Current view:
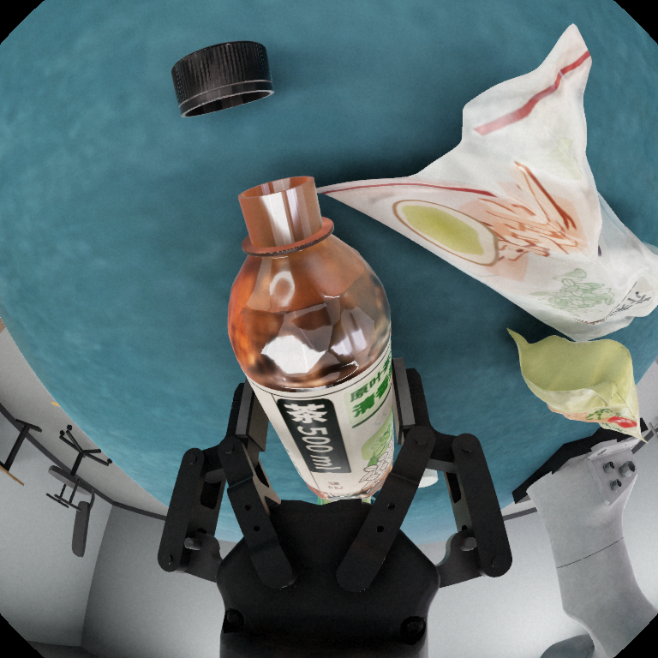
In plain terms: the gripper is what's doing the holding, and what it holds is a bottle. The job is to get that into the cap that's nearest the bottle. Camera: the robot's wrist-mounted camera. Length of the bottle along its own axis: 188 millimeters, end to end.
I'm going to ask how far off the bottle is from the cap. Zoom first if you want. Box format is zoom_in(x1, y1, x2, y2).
zoom_in(70, 0, 460, 390)
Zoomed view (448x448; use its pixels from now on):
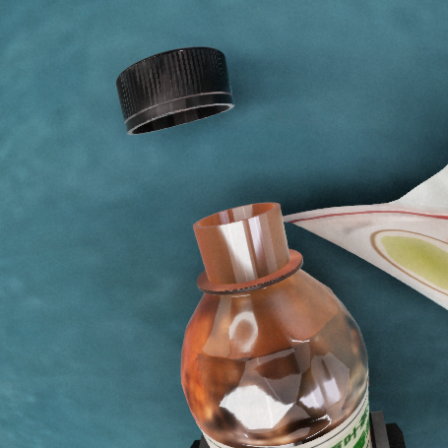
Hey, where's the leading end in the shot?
(235, 213)
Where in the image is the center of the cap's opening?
(180, 118)
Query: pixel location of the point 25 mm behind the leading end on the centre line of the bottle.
(254, 291)
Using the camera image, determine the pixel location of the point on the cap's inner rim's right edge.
(230, 107)
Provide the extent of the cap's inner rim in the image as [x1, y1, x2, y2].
[131, 105, 230, 133]
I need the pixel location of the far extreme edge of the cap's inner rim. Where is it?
(183, 123)
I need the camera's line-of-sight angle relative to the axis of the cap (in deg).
82
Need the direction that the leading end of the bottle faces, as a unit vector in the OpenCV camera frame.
[-0.16, -0.76, -0.62]
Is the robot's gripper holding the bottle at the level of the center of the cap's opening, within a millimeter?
No
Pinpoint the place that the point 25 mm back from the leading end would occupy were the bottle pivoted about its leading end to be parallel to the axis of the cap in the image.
(253, 291)
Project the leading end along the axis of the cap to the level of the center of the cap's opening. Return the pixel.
(213, 108)
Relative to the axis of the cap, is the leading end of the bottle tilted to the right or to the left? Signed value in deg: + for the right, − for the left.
-1
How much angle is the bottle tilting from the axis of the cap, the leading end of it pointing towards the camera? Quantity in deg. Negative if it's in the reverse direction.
0
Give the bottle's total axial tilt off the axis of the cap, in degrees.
1
